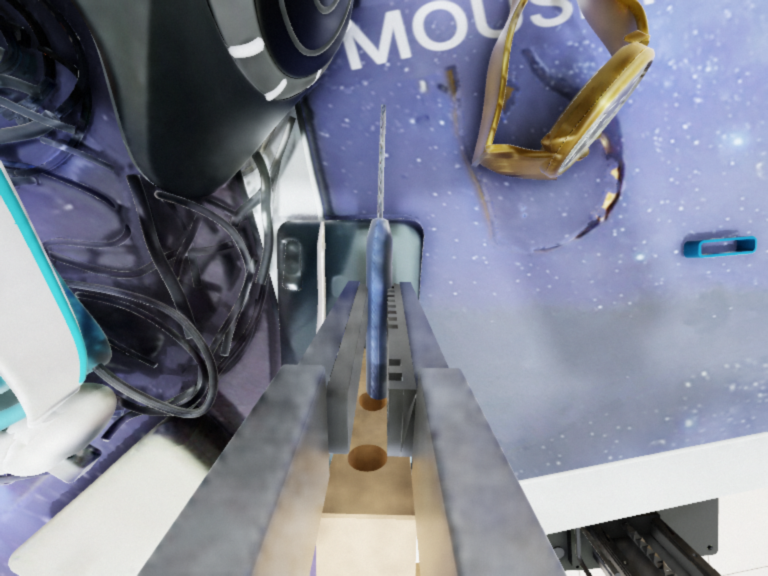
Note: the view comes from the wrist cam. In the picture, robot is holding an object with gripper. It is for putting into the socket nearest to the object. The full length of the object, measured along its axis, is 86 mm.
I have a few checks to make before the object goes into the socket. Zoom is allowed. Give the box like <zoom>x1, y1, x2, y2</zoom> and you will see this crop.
<zoom>310, 210, 550, 450</zoom>
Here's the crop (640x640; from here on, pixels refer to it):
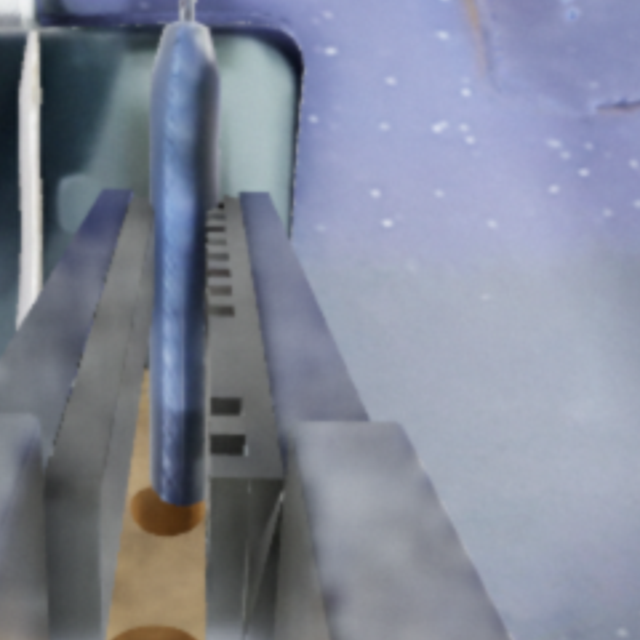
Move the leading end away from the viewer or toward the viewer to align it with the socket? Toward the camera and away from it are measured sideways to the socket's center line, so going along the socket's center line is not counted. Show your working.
Leading end at (183, 483), socket at (168, 508)
Gap along the axis ≈ 5.6 mm
Pushed straight in, it lands at (182, 527)
Its miss has a component of 18.8 px toward the viewer
Scale that way ≈ 3.97 px/mm
Offset = 18.8 / 3.97 = 4.7 mm
Answer: Away
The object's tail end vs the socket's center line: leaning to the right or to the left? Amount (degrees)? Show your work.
Leading end at (183, 483)
50 mm back along its center line: (187, 65)
If it were straight, that would be at (189, 67)
The difference has a component of 2.2 px to the left
At about 8.85 px/mm, that's 2.2 / 8.85 = 0.2 mm
Its tail end leans asin(0.2 / 50) = 0° that way
Answer: 0°
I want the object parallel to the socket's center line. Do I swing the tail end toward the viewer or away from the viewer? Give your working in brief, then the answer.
If it were straight, the object would be seen about 65° from end-on
It's seen about 61° from end-on
Its tail end leans 65 - 61 = 4° toward the viewer, so its leading end points away from the viewer
Answer: Away
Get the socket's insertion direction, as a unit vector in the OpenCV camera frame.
[-0.02, 0.99, 0.11]
